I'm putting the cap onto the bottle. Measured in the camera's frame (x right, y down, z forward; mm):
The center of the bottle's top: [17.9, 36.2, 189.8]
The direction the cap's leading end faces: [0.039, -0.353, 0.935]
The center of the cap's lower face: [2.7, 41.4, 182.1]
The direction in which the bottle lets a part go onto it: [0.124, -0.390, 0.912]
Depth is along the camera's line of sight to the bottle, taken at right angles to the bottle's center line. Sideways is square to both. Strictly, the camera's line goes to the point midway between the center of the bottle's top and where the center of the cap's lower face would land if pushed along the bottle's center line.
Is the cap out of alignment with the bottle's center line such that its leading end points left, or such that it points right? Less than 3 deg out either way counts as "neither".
left

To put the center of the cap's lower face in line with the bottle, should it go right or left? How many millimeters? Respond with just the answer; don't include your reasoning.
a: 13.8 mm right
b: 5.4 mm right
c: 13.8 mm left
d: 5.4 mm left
a

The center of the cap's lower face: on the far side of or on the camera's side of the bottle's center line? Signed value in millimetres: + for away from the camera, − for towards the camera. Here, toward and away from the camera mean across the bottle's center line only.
2.9

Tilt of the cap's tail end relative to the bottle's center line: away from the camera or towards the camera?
towards
